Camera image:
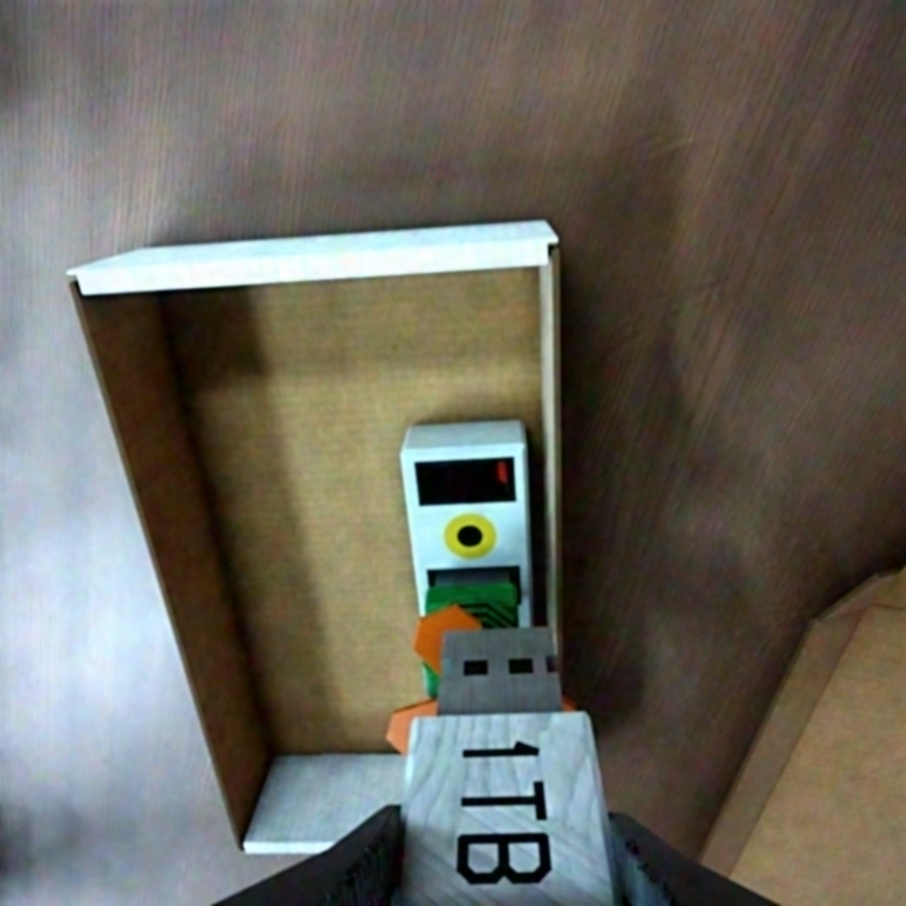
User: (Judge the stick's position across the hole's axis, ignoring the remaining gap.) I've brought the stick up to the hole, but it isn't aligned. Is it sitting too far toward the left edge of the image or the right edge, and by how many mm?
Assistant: The right edge, 13 mm
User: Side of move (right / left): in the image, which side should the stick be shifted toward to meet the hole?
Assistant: Left
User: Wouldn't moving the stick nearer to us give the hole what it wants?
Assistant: Yes
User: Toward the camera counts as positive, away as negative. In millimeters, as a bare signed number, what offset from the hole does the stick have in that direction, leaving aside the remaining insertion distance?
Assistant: -9
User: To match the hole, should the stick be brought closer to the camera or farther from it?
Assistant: Closer
